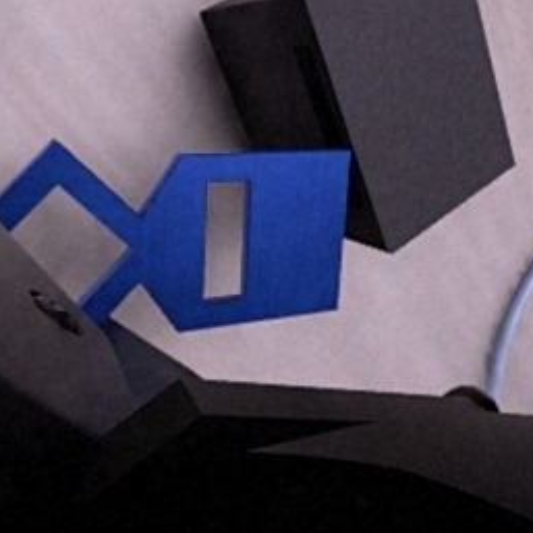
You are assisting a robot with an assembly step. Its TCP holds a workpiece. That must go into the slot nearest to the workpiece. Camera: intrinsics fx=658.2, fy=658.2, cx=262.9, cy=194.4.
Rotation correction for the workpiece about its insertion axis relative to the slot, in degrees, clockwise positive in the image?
-2.5
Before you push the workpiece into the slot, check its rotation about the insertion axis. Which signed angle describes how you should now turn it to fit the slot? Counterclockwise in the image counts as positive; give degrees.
+2.5°
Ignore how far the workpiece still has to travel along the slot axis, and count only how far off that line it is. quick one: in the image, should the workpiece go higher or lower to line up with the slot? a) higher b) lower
a
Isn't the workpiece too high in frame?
No
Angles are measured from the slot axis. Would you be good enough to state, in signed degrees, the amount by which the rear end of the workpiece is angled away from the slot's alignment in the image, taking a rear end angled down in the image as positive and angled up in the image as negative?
-25.2°
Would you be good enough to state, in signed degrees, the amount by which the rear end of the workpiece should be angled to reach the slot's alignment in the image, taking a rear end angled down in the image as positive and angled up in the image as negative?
+25.2°
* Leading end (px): (341, 230)
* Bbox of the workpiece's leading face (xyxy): [331, 148, 351, 310]
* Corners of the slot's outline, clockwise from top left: (291, 46), (309, 45), (364, 208), (346, 203)
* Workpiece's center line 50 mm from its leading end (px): (92, 252)
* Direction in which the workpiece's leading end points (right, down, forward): [0.91, -0.05, 0.41]
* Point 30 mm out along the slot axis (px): (212, 198)
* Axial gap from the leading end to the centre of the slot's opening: 9.8 mm
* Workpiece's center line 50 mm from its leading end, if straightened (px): (129, 373)
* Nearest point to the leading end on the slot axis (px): (293, 150)
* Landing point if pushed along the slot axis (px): (375, 207)
